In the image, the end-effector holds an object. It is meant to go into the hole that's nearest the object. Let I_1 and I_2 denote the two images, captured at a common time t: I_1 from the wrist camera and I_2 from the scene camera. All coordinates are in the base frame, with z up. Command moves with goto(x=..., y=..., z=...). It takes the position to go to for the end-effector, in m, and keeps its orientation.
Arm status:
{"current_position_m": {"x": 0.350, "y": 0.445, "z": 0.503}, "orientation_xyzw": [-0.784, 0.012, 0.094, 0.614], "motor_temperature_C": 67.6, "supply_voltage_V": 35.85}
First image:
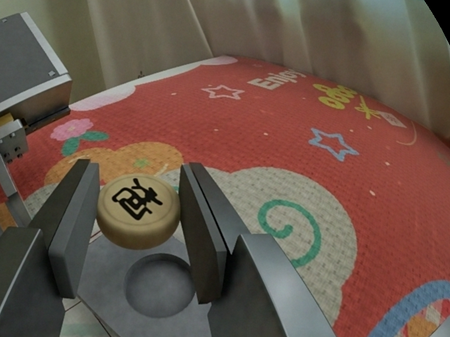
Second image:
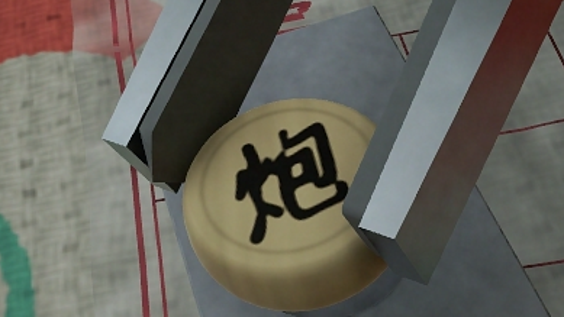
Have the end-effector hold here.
goto(x=0.350, y=0.445, z=0.503)

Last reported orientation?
[-0.784, 0.012, 0.094, 0.614]
